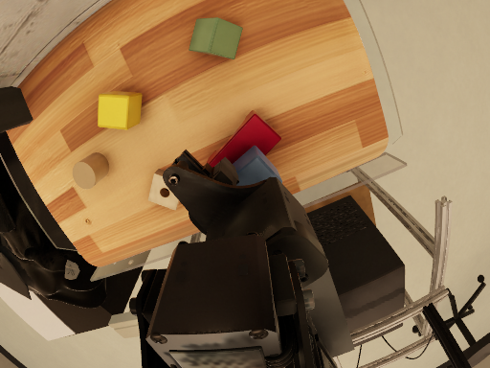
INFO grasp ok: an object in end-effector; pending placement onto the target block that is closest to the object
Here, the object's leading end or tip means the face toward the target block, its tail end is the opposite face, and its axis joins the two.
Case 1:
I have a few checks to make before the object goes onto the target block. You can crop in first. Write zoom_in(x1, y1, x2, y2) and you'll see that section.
zoom_in(140, 50, 360, 270)
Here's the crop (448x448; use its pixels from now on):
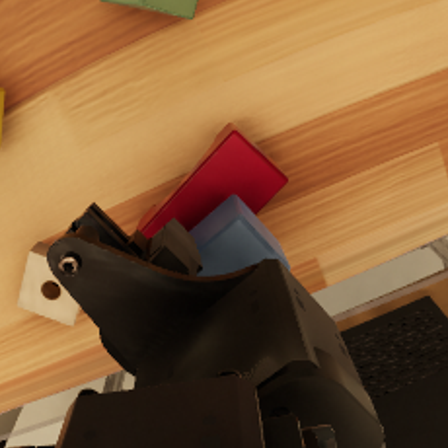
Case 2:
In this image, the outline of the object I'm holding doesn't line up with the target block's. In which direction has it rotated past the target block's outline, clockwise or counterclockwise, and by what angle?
Clockwise, 6°.
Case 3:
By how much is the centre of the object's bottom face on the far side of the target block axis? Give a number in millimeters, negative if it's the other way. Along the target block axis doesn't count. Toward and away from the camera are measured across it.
21
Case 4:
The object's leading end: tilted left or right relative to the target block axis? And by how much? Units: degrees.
Left, 2°
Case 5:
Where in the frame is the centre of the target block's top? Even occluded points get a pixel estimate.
[208, 212]
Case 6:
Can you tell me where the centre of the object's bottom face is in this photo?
[200, 266]
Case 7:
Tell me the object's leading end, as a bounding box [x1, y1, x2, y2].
[122, 191, 279, 332]
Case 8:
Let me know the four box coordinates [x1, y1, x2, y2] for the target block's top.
[129, 128, 290, 288]
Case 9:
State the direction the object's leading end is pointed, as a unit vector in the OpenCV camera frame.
[-0.04, -0.40, 0.92]
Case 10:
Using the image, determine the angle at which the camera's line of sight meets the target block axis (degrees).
17°
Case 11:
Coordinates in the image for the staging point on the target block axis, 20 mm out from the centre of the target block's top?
[208, 228]
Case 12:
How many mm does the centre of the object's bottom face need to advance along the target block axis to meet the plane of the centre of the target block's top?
Can't tell exactly at this size: about 0 to 17 mm. A closer look would help.
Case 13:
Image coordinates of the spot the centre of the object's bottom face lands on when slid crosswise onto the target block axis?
[208, 213]
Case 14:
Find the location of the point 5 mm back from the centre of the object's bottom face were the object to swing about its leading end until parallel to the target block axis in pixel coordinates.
[199, 271]
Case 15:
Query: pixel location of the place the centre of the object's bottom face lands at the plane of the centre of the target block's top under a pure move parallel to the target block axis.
[200, 263]
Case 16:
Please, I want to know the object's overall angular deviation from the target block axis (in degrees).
2°
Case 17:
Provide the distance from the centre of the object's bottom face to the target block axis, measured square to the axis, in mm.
22 mm
